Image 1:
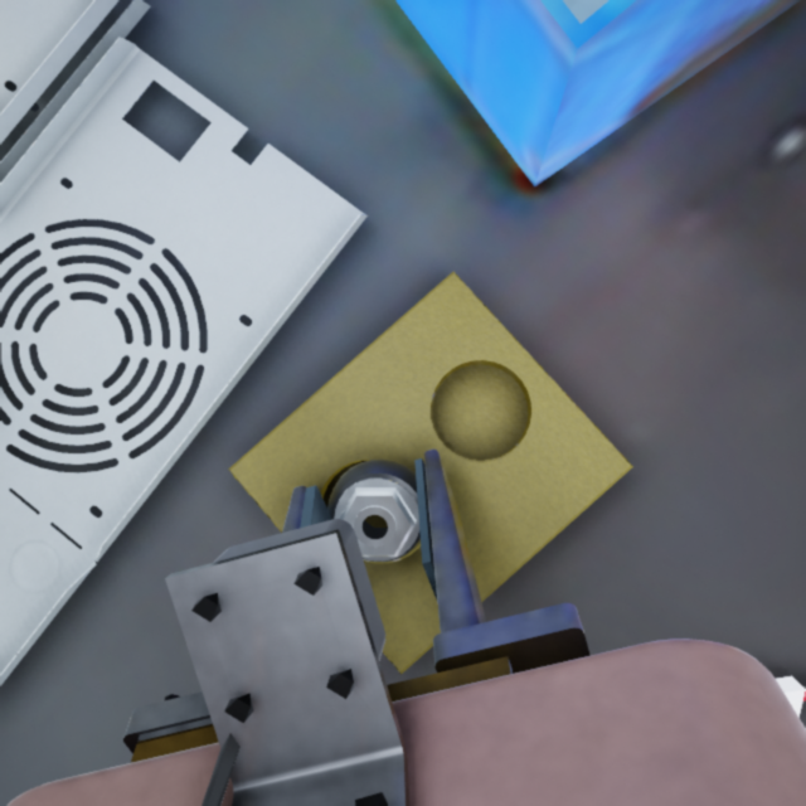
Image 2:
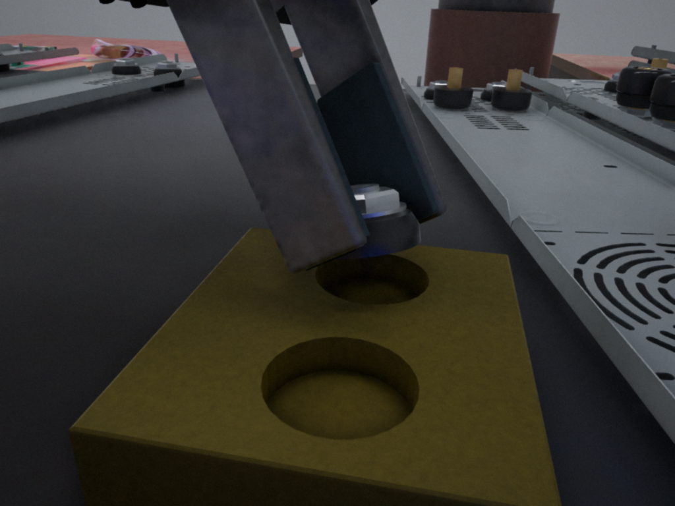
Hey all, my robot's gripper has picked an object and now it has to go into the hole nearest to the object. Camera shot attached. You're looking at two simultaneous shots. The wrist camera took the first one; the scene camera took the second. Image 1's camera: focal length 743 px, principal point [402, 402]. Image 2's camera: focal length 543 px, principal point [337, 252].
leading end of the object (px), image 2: [362, 245]
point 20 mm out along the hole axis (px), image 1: [360, 514]
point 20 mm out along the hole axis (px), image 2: [376, 205]
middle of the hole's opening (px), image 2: [372, 275]
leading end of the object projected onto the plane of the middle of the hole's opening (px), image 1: [383, 507]
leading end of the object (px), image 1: [380, 509]
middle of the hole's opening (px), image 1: [367, 510]
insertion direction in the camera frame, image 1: [0.05, 0.09, 0.99]
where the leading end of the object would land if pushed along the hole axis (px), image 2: [360, 281]
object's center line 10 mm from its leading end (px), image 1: [377, 520]
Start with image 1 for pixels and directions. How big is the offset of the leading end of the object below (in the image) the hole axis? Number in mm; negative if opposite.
-1.0
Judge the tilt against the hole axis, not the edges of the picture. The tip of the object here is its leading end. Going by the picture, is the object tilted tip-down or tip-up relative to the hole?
tip-up
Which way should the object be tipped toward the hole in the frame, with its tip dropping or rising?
dropping
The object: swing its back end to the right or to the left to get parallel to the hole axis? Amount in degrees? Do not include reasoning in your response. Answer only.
2° right
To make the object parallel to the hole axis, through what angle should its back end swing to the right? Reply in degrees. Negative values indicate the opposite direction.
2
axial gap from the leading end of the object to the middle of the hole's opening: 10.5 mm
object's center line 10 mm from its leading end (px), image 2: [358, 206]
